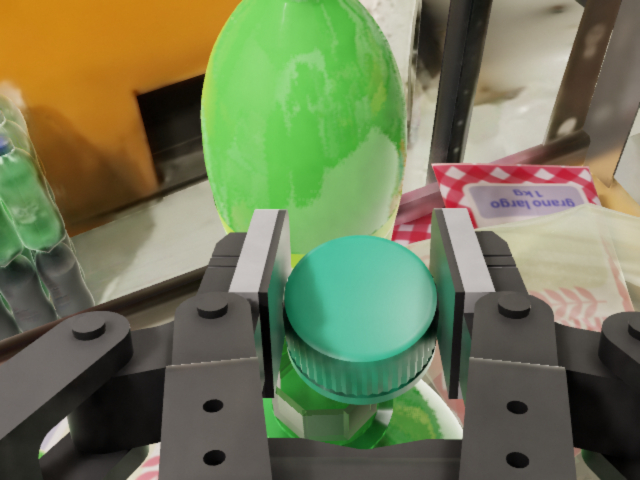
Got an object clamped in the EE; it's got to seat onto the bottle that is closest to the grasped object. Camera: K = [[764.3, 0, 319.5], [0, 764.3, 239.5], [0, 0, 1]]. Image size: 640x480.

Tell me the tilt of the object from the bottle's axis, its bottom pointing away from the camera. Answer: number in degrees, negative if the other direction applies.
+3

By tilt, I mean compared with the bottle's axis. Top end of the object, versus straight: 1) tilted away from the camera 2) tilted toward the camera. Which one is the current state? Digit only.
2

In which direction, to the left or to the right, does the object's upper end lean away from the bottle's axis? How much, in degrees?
1° left

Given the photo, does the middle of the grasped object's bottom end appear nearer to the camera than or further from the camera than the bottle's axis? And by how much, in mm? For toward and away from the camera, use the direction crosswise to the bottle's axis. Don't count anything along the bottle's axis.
2.0 mm nearer

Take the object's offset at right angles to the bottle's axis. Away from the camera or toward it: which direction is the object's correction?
Away from the camera.

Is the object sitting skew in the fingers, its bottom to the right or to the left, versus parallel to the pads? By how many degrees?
1° right

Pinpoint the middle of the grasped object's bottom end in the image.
(360, 336)

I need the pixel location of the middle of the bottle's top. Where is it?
(323, 366)

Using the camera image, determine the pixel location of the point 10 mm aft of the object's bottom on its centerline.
(360, 310)

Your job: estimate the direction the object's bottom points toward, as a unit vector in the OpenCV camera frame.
[0.05, 0.62, 0.79]

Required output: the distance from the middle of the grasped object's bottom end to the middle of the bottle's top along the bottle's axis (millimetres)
15.3

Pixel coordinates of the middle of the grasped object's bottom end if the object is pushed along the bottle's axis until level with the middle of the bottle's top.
(359, 374)
